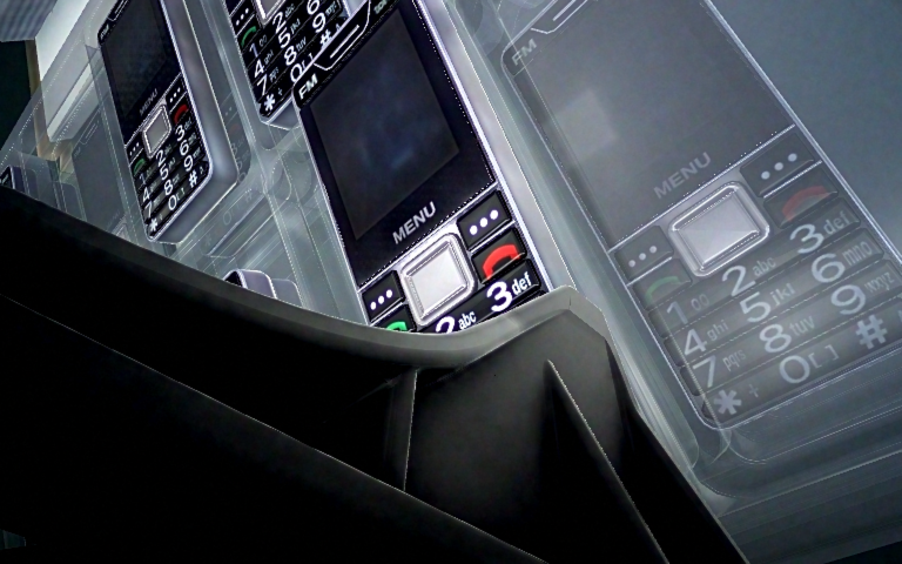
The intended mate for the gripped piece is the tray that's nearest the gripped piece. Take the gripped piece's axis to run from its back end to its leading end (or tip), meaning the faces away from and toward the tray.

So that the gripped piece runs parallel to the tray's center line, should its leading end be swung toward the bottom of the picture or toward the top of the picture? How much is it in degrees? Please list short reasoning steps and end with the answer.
Leading end at x=448, y=216
10 mm back along its center line: x=421, y=211
If it were straight, that would be at x=422, y=211
The difference has a component of 0.2 px toward the top of the picture
At about 4.14 px/mm, that's 0.2 / 4.14 = 0.0 mm
Its back end leans asin(0.0 / 10) = 0° that way
=> 0°
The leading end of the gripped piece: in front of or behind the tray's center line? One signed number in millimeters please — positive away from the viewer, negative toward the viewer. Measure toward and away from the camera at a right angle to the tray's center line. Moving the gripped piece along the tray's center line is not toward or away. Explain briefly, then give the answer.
Leading end at x=448, y=216, tray at x=425, y=299
Gap along the axis ≈ 1.8 mm
Pushed straight in, it lands at x=452, y=217
Its miss has a component of 18.5 px toward the viewer
Scale that way ≈ 2.96 px/mm
Offset = 18.5 / 2.96 = 6.2 mm
=> -6.2
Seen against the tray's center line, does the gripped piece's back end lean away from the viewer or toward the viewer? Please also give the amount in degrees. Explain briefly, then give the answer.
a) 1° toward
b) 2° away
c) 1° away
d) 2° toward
Leading end at x=448, y=216
10 mm back along its center line: x=421, y=211
If it were straight, that would be at x=422, y=211
The difference has a component of 0.8 px away from the viewer
At about 3.08 px/mm, that's 0.8 / 3.08 = 0.3 mm
Its back end leans asin(0.3 / 10) = 2° that way, so its leading end points toward the viewer
=> b
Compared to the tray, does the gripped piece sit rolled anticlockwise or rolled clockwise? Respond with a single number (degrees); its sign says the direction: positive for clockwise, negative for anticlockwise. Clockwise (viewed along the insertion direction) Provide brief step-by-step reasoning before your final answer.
Across its leading end, its midline runs from x=379, y=46 to x=536, y=433
Matched to the tray, that would run from x=376, y=49 to x=539, y=431
So it's rolled about 1° clockwise
=> +1
